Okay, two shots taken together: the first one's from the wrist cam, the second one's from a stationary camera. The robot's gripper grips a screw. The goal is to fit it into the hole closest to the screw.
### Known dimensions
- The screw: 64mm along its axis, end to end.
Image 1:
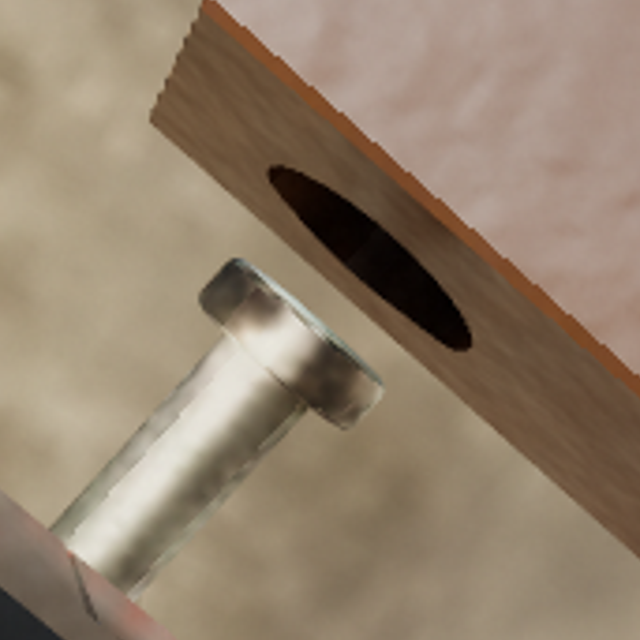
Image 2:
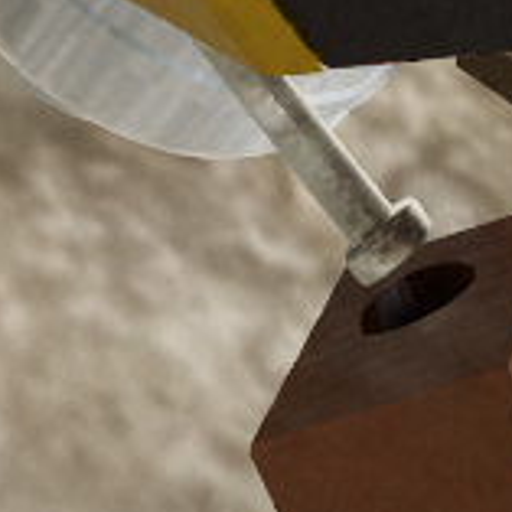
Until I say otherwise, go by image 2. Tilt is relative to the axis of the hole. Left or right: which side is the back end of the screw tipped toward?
Left
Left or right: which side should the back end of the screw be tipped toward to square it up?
Right
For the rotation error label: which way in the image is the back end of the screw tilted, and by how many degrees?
Left, 14°
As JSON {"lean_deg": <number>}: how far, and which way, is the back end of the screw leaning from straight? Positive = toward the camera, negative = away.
{"lean_deg": -5}
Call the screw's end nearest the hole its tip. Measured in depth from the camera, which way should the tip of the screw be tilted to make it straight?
Away from the camera
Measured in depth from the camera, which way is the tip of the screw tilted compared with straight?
Toward the camera
